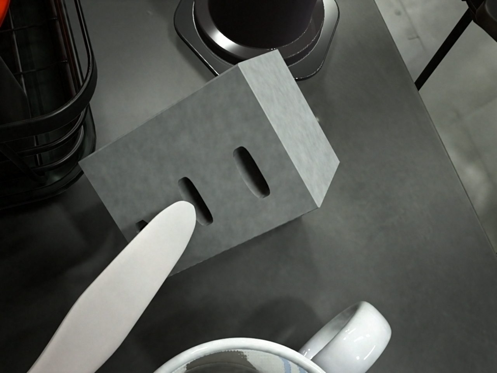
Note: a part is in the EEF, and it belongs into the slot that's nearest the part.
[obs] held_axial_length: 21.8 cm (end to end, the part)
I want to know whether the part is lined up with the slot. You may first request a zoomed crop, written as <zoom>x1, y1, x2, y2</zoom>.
<zoom>100, 160, 270, 330</zoom>
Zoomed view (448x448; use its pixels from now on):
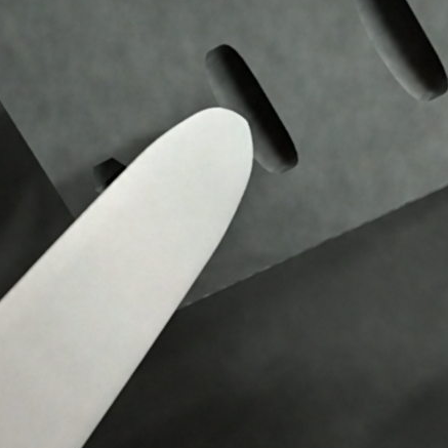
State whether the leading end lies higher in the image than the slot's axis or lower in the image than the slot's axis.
Higher
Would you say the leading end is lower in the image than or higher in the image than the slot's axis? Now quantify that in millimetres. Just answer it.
4 mm higher
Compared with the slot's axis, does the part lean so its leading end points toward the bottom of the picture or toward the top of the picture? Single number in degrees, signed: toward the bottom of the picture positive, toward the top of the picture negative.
-5
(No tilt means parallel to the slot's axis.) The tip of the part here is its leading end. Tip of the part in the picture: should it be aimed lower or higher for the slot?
lower
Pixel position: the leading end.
(241, 124)
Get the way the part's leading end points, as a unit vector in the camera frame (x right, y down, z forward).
[0.24, -0.39, 0.89]
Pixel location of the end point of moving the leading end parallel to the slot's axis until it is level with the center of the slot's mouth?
(283, 84)
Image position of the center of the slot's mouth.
(248, 111)
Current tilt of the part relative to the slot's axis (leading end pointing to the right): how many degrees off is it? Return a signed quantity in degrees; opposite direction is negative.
-2
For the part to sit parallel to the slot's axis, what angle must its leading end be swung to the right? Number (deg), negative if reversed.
+2
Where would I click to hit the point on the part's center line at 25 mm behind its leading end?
(165, 220)
